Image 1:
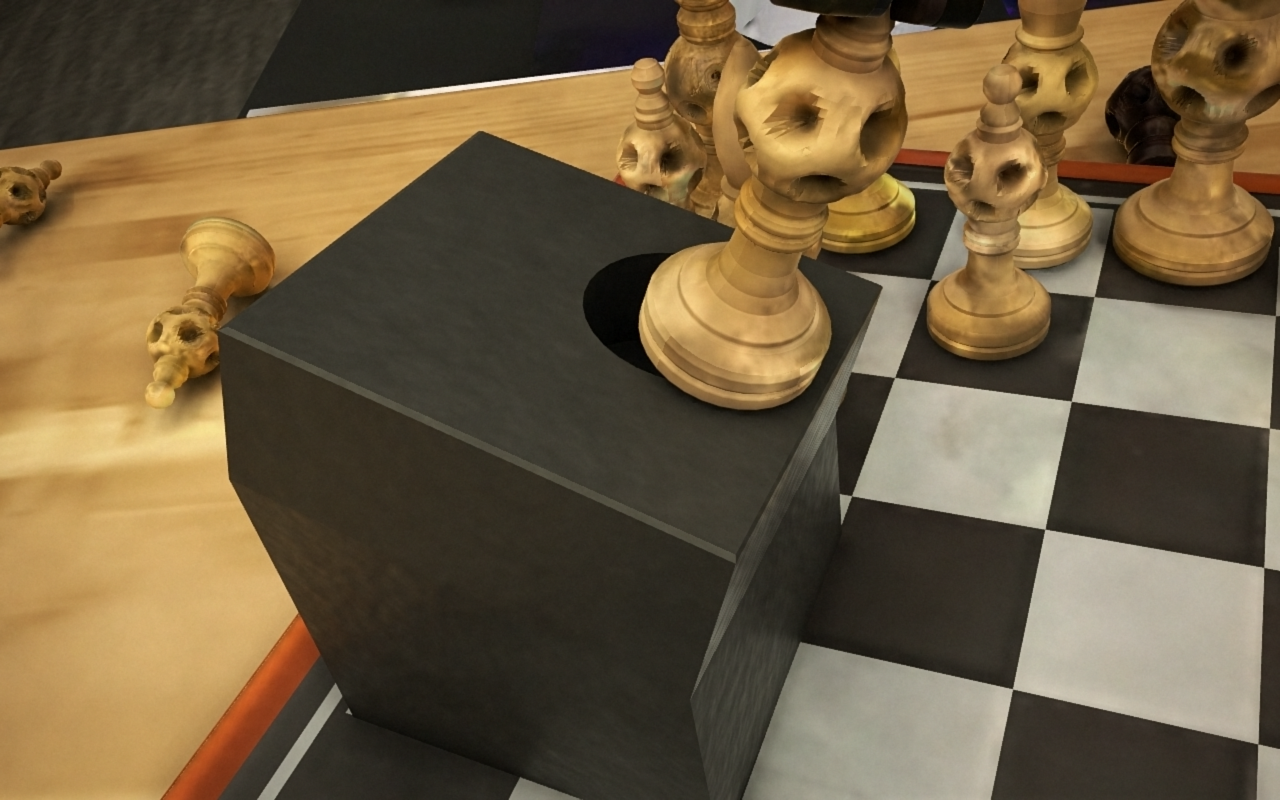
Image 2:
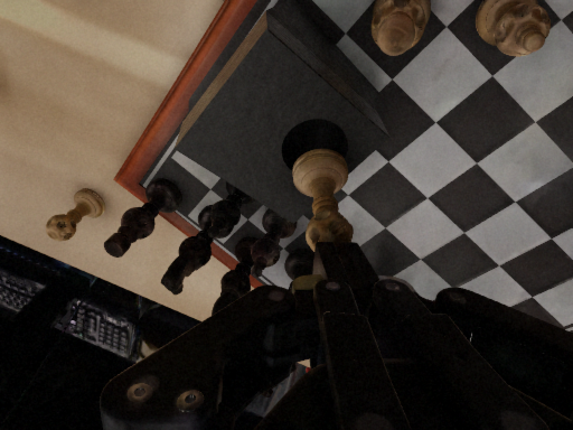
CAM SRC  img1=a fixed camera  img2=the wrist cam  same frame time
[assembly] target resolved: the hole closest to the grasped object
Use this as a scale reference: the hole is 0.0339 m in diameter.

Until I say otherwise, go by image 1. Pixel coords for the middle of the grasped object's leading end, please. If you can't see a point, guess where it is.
(728, 340)
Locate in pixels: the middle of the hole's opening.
(688, 314)
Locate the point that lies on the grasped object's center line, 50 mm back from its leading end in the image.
(834, 65)
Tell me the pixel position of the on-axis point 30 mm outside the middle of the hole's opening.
(729, 148)
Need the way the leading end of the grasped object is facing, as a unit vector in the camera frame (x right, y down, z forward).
[-0.20, 0.63, 0.75]
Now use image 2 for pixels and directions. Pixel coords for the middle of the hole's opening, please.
(314, 149)
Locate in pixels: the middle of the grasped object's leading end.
(319, 168)
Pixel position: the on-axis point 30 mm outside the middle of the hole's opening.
(322, 183)
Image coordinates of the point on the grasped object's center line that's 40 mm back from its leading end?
(328, 228)
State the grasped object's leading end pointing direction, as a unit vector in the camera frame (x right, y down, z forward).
[-0.04, -0.75, 0.66]
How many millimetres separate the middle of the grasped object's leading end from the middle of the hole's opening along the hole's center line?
2.6 mm
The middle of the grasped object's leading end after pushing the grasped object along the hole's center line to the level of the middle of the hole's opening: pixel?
(318, 166)
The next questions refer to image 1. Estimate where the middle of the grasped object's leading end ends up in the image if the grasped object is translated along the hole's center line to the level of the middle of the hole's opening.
(724, 354)
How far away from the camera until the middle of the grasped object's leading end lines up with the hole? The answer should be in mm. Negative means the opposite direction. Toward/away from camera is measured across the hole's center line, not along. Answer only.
7.5
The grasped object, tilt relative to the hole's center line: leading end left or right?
Left
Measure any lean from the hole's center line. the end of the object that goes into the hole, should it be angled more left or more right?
right
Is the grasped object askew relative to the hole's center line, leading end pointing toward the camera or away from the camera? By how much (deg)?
Away, 8°
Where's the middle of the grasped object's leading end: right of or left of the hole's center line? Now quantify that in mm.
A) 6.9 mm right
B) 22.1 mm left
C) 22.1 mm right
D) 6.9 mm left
A
